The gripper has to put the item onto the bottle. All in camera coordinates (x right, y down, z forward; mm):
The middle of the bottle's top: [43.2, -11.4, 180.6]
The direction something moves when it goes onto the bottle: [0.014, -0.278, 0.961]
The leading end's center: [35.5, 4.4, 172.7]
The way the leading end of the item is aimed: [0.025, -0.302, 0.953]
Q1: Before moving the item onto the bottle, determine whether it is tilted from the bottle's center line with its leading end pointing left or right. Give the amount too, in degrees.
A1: 1° right

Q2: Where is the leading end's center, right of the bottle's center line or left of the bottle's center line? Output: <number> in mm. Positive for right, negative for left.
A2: -8

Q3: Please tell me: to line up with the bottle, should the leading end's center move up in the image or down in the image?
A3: up

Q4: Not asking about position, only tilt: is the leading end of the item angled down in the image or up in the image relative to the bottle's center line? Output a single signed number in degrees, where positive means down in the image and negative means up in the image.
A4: -1
